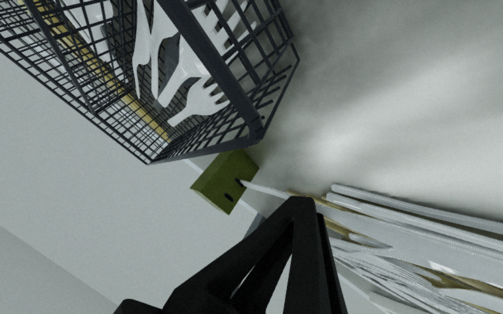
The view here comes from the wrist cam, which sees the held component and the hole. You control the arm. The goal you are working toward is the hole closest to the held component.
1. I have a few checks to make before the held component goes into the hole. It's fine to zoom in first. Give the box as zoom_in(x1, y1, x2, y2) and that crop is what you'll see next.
zoom_in(200, 150, 300, 250)
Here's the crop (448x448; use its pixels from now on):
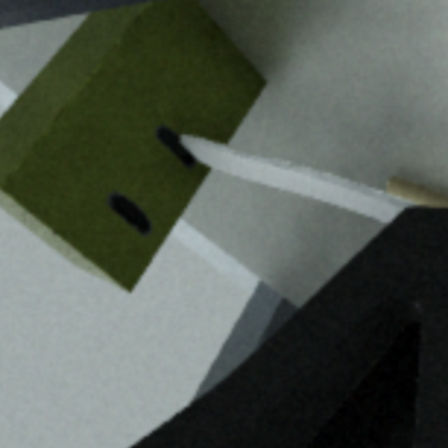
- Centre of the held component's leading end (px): (190, 148)
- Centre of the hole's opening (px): (177, 145)
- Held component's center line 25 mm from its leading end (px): (255, 171)
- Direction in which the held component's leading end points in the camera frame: [-0.56, -0.04, 0.83]
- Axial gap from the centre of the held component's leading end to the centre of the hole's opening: 6.0 mm
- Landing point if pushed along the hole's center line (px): (176, 146)

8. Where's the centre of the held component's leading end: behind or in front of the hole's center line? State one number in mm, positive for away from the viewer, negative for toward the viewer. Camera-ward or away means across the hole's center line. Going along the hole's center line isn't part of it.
-0.4

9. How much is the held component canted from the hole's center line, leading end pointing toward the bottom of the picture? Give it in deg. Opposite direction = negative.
-6

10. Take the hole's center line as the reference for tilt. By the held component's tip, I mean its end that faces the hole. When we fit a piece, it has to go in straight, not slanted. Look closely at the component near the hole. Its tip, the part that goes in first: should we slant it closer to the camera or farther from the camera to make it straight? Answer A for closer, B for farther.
A
